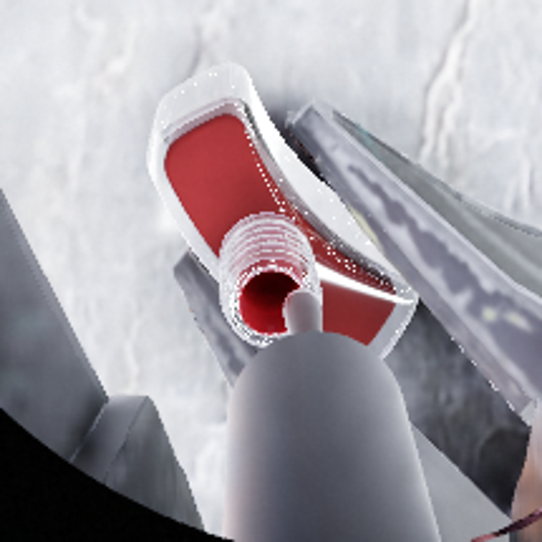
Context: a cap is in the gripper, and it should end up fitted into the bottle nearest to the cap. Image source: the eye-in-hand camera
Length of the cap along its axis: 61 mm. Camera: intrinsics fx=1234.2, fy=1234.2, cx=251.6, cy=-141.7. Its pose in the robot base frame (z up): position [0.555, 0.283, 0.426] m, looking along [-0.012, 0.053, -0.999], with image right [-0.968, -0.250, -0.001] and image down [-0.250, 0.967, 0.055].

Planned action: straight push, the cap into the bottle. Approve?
Not yet. Move the cap 3.3 mm to the left and 4.9 mm away from the viewer. Then push it straight in.
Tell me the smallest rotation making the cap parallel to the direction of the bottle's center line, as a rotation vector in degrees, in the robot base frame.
[-2, 0, 0]
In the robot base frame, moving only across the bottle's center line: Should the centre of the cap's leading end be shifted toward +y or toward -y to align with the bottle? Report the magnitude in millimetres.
5.7 mm +y
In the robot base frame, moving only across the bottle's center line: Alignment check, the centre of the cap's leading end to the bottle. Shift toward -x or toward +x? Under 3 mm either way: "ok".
ok
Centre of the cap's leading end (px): (301, 304)
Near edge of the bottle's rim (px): (269, 271)
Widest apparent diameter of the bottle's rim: 64 px
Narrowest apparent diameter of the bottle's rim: 61 px
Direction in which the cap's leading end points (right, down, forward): [0.00, -0.02, 1.00]
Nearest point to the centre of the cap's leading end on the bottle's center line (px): (273, 352)
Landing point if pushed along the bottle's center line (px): (297, 259)
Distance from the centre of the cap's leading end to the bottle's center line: 5.9 mm
